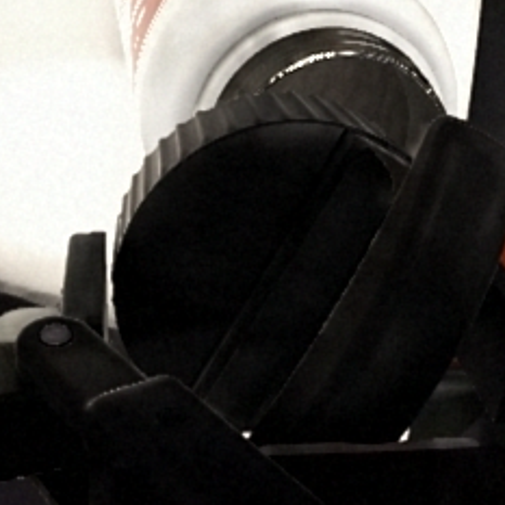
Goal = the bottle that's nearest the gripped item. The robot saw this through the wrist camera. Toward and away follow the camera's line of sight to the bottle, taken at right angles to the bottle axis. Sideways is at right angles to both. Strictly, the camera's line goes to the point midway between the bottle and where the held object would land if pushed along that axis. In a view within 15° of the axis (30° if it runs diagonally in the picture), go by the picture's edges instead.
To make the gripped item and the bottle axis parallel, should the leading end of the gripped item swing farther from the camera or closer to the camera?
Closer

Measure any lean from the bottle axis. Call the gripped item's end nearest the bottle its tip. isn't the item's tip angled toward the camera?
no
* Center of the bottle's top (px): [342, 167]
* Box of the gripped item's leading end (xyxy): [113, 89, 421, 375]
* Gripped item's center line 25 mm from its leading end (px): [294, 298]
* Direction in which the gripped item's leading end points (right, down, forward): [-0.02, -0.48, 0.88]
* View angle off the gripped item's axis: 27°
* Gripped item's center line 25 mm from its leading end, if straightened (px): [297, 306]
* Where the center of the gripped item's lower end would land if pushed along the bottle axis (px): [256, 205]
